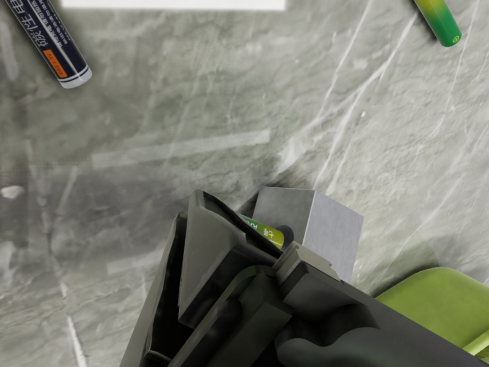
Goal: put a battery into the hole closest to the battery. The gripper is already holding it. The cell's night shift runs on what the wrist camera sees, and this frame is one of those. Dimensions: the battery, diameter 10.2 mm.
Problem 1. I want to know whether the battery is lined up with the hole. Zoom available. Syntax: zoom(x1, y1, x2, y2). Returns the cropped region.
zoom(220, 200, 320, 300)
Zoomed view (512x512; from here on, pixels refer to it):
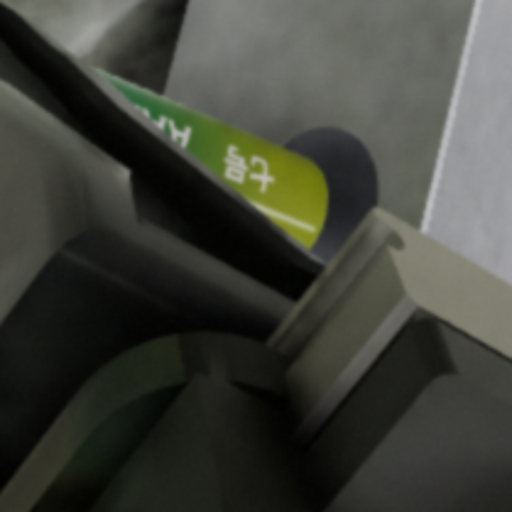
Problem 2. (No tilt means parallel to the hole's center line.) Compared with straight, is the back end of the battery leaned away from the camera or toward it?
Away from the camera
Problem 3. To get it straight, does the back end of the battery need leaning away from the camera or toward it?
Toward the camera
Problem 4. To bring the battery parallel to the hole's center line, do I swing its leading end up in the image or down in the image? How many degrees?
up, 2°
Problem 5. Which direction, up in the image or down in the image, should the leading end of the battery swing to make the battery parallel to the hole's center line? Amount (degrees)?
up, 2°
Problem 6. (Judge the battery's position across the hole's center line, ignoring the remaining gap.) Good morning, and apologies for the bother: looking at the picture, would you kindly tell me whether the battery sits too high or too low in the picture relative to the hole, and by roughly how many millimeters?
Too low, by 1.8 mm
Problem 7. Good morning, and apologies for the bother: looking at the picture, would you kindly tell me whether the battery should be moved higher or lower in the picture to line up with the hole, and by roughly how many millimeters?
Higher, by 1.8 mm
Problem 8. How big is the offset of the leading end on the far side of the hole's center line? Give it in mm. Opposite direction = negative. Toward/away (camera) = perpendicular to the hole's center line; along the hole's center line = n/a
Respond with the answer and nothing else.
+0.1
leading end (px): (290, 213)
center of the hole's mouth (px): (316, 201)
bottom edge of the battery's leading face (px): (269, 268)
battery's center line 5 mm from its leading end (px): (249, 197)
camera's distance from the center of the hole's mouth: 18.1 cm
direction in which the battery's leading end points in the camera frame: [0.76, 0.37, 0.54]
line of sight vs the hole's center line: 40°
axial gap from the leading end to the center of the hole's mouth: 2.7 mm
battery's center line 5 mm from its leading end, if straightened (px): (254, 201)
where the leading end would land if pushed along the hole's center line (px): (308, 220)
